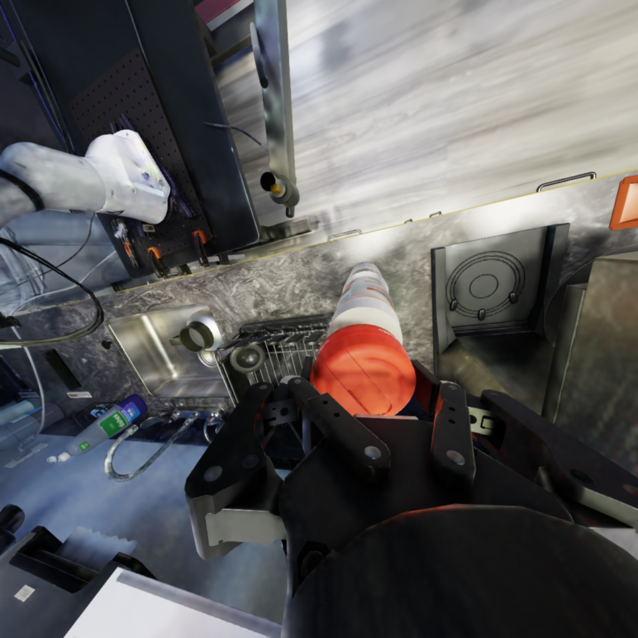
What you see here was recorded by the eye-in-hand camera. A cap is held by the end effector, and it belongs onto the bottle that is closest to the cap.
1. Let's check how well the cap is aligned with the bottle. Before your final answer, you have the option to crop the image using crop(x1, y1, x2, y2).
crop(300, 260, 480, 440)
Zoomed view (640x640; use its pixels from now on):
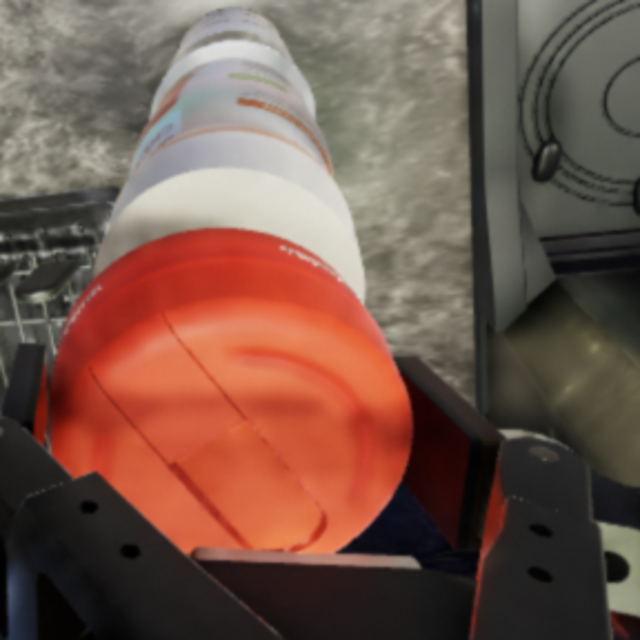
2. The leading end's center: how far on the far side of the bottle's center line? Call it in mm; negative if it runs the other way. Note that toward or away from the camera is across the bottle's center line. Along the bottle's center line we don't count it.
12.8
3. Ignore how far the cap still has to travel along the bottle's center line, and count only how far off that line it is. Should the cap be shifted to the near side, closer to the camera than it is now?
Yes
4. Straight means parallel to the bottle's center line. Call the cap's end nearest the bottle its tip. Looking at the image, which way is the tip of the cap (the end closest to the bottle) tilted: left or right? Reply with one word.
left
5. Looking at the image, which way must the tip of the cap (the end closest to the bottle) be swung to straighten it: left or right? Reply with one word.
right
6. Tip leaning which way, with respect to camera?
Toward the camera.
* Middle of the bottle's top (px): (221, 298)
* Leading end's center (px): (207, 368)
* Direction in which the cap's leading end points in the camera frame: [0.03, -0.41, 0.91]
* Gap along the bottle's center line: 12.1 mm
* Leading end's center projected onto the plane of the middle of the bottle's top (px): (208, 342)
